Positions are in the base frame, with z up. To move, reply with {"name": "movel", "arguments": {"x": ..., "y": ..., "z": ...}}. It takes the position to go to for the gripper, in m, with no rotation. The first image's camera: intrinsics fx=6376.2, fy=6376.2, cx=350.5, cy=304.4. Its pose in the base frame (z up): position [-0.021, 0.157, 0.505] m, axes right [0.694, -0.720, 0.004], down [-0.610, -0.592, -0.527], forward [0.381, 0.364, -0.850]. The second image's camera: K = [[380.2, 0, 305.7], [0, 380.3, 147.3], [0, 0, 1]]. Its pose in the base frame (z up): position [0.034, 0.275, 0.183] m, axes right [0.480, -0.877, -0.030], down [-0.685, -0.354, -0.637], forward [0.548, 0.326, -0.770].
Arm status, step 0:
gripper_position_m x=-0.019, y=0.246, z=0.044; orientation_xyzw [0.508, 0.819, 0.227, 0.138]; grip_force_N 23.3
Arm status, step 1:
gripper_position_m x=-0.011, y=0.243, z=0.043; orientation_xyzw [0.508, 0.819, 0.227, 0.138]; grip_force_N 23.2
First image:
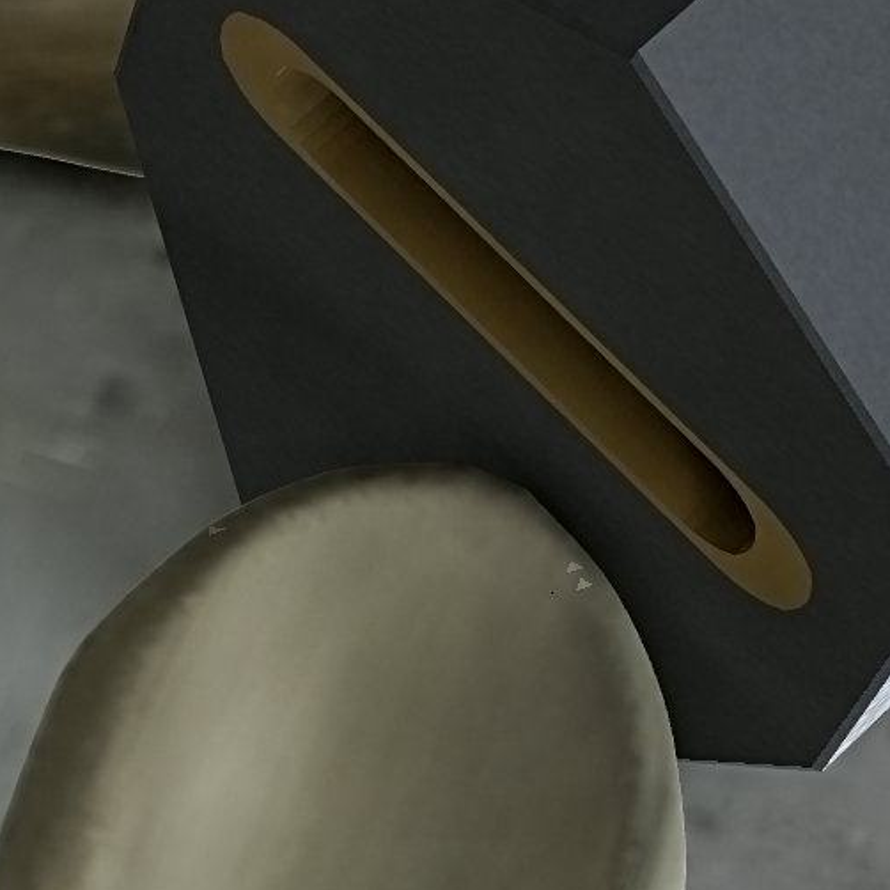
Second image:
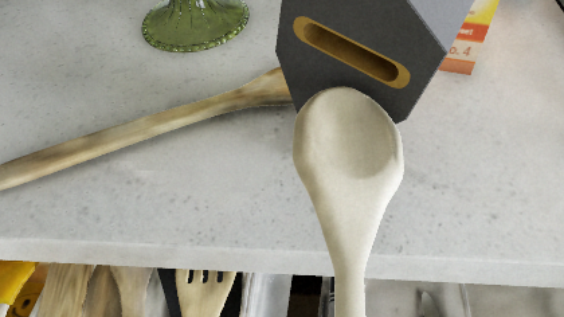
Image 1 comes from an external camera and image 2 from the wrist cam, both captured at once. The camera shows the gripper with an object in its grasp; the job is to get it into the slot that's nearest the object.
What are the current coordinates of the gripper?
x=-0.011, y=0.243, z=0.043
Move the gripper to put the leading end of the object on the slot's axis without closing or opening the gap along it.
{"name": "movel", "arguments": {"x": -0.011, "y": 0.244, "z": 0.066}}
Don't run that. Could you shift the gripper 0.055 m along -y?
{"name": "movel", "arguments": {"x": -0.011, "y": 0.188, "z": 0.043}}
